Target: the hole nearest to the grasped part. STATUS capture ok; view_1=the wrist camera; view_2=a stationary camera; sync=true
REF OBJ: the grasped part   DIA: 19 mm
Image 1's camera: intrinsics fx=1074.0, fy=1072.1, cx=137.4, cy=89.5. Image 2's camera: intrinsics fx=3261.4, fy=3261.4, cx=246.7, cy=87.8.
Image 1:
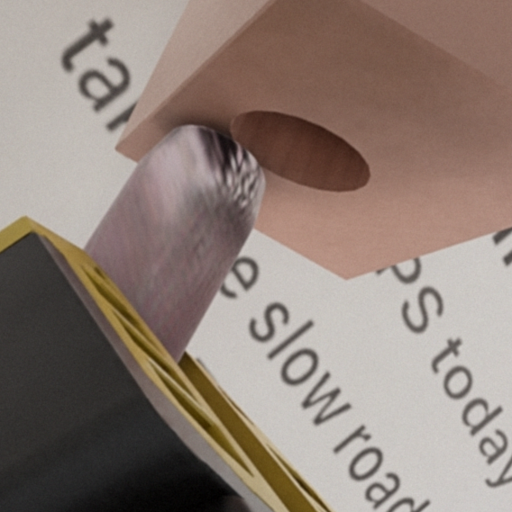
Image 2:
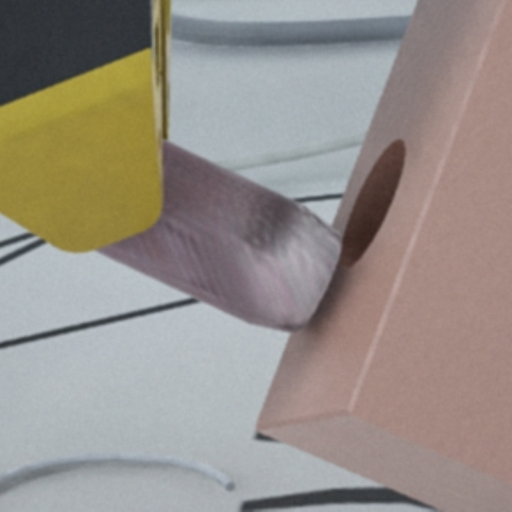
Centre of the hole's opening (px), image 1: (298, 152)
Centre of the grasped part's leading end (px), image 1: (221, 152)
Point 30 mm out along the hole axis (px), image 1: (216, 349)
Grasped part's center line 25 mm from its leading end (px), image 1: (138, 289)
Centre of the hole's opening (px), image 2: (372, 203)
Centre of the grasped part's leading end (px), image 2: (326, 288)
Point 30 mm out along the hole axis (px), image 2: (187, 120)
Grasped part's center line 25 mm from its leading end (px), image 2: (173, 215)
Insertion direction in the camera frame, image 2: [0.89, 0.40, 0.19]
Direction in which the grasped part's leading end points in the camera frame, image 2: [0.90, 0.43, 0.07]
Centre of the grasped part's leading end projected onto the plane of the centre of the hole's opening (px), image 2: (327, 288)
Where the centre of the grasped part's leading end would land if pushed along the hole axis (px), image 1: (222, 152)

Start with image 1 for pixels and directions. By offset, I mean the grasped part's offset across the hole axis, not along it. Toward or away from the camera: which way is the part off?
Away from the camera

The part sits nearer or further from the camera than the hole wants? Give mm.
Further, 11 mm.

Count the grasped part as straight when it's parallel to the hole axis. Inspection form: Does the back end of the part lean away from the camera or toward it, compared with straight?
The back end leans 4.6° toward the camera.

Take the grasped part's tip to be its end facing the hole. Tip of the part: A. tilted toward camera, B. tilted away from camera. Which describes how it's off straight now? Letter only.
B

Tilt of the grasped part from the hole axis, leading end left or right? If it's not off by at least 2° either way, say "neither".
Right

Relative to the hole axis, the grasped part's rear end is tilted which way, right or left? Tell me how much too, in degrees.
Left, 5.8°

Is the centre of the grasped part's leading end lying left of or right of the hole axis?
Left

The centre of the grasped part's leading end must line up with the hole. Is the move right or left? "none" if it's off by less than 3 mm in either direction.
Right
